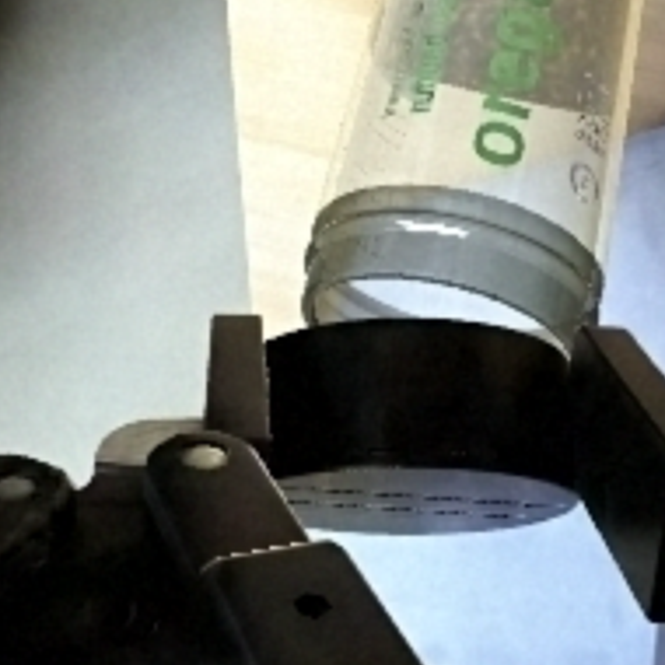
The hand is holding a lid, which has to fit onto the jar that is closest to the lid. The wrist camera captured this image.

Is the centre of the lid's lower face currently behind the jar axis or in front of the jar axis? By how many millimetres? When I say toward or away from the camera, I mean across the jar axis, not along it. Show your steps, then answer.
Leading end at (400, 372), jar at (436, 342)
Gap along the axis ≈ 7.6 mm
Pushed straight on, it lands at (410, 326)
Its miss has a component of 9.3 px toward the viewer
Scale that way ≈ 2.59 px/mm
Offset = 9.3 / 2.59 = 3.6 mm
Final answer: 3.6 mm in front
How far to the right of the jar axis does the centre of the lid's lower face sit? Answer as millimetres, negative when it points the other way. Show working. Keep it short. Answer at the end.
Leading end at (400, 372), jar at (436, 342)
Gap along the axis ≈ 7.6 mm
Pushed straight on, it lands at (410, 326)
Its miss has a component of 29.0 px to the left
Scale that way ≈ 6.56 px/mm
Offset = 29.0 / 6.56 = 4.4 mm
Final answer: -4.4
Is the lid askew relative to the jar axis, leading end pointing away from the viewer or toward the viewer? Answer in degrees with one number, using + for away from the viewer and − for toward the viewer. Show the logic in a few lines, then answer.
If it were straight, the lid would be seen about 69° from end-on
It's seen about 73° from end-on
Its back end leans 73 - 69 = 4° away from the viewer, so its leading end points toward the viewer
Final answer: -4
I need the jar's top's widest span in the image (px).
291
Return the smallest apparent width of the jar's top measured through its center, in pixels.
114
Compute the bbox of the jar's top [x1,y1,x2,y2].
[298, 273, 582, 402]
